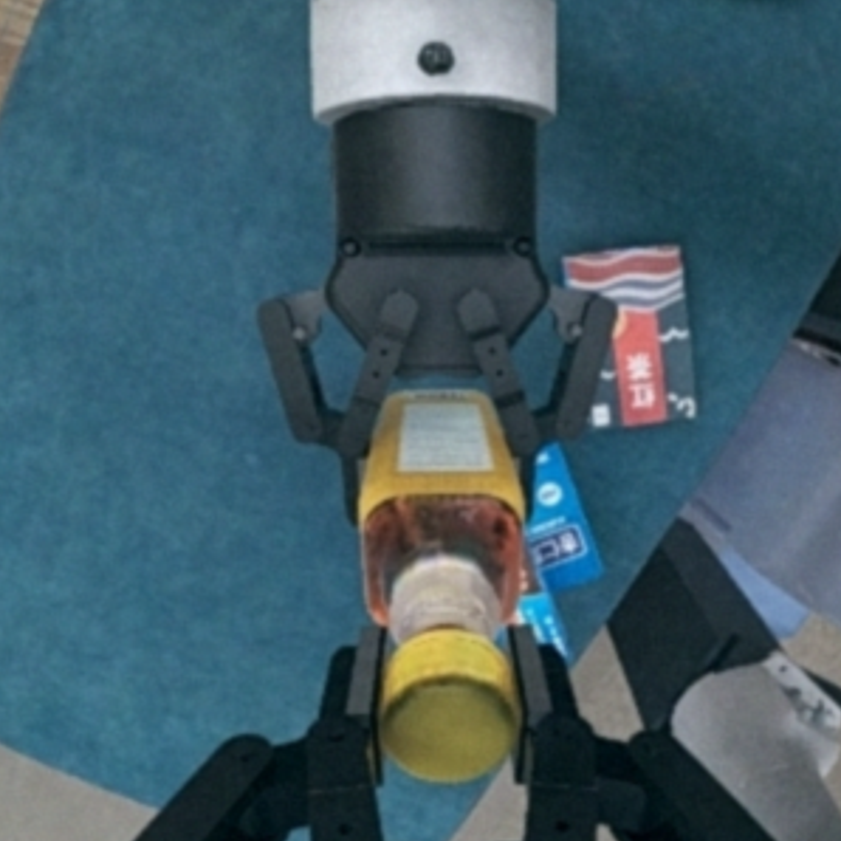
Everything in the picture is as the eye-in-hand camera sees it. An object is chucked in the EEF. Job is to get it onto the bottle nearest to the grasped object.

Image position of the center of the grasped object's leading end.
(447, 680)

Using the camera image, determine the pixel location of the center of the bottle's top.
(446, 657)

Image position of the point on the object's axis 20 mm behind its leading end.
(449, 734)

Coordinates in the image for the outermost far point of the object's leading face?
(449, 727)

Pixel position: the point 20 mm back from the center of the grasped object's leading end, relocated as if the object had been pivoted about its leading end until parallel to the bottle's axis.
(449, 733)

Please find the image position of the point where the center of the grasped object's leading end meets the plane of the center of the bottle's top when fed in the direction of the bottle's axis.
(446, 636)

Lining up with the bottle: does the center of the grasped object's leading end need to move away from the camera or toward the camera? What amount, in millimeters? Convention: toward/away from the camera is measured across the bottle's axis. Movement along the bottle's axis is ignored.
Away, 6.8 mm

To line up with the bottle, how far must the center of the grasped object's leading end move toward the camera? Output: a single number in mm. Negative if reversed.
-6.8
